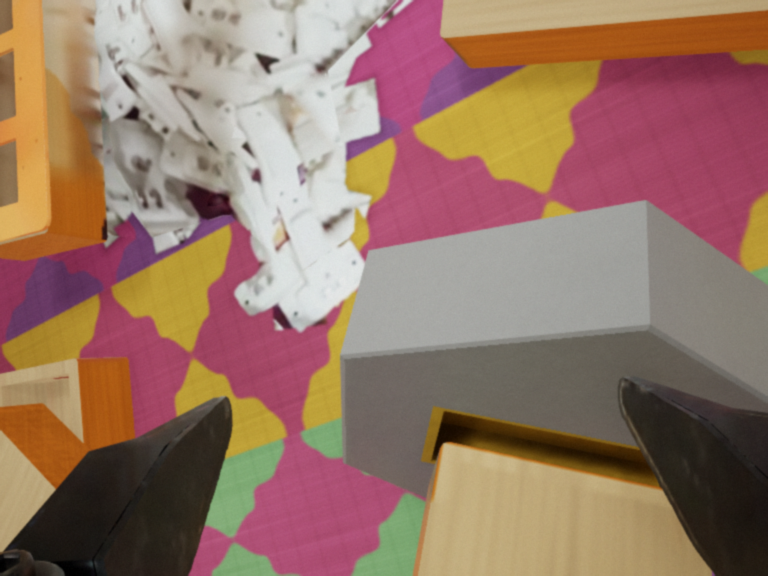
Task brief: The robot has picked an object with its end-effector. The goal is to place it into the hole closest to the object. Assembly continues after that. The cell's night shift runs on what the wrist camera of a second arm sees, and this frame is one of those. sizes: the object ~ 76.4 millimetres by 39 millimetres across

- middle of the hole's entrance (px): (558, 462)
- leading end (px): (556, 487)
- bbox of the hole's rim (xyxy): [430, 410, 711, 508]
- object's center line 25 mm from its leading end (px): (549, 571)
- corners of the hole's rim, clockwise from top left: (443, 410), (711, 464), (659, 508), (430, 461)
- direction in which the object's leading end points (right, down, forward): [0.21, -0.83, 0.52]
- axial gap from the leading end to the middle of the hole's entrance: 8 mm
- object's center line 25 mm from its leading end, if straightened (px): (552, 570)
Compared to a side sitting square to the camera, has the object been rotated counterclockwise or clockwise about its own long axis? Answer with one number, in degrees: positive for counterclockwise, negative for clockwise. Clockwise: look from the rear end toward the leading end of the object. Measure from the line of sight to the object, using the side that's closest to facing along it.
-12
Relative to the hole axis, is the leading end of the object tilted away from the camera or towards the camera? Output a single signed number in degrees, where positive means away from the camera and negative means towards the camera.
-3
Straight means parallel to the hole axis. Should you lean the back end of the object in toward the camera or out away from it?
toward
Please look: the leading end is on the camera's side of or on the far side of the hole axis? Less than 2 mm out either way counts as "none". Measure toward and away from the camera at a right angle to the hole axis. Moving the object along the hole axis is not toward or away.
none
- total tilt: 4°
